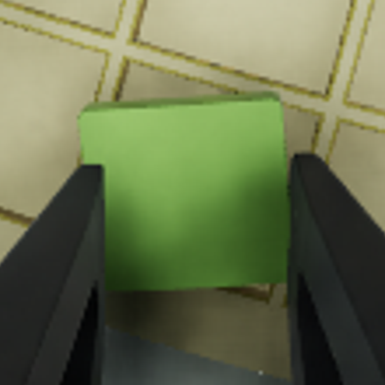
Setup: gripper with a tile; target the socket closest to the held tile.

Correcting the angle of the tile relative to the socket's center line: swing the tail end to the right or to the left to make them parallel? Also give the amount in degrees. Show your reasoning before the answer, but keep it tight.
Leading end at (190, 189)
10 mm back along its center line: (184, 220)
If it were straight, that would be at (179, 204)
The difference has a component of 4.2 px to the right
At about 8.51 px/mm, that's 4.2 / 8.51 = 0.5 mm
Its tail end leans asin(0.5 / 10) = 3° that way, so its leading end points to the left
=> Left, 3 degrees
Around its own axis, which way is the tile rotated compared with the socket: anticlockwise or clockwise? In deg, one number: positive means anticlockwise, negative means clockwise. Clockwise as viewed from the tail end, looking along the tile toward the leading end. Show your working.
Across its leading end, its midline runs from (93, 194) to (288, 182)
Matched to the socket, that would run from (95, 163) to (284, 213)
So it's rolled about 20° anticlockwise
=> 20
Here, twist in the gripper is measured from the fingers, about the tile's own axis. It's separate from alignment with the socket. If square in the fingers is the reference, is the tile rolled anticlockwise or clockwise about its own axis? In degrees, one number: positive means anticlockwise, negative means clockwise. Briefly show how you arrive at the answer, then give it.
Across its leading end, its midline runs from (93, 194) to (288, 182)
Square in the fingers, that would run from (92, 184) to (288, 192)
So it's rolled about 6° anticlockwise
=> 6
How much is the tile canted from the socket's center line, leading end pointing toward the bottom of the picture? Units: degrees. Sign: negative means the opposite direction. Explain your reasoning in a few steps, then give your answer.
Leading end at (190, 189)
10 mm back along its center line: (184, 220)
If it were straight, that would be at (179, 204)
The difference has a component of 16.8 px toward the bottom of the picture
At about 8.26 px/mm, that's 16.8 / 8.26 = 2.0 mm
Its tail end leans asin(2.0 / 10) = 12° that way, so its leading end points toward the top of the picture
=> -12
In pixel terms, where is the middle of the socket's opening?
(195, 181)
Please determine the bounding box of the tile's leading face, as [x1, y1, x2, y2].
[81, 89, 295, 279]
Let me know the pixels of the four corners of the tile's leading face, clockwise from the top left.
(81, 102), (281, 89), (295, 269), (105, 279)
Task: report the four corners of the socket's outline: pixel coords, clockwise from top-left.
(125, 60), (320, 116), (266, 298), (76, 240)
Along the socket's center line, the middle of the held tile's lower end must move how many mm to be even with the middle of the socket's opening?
Hard to tell from nearly end-on: probably 0 to 12 mm. A side view would help.
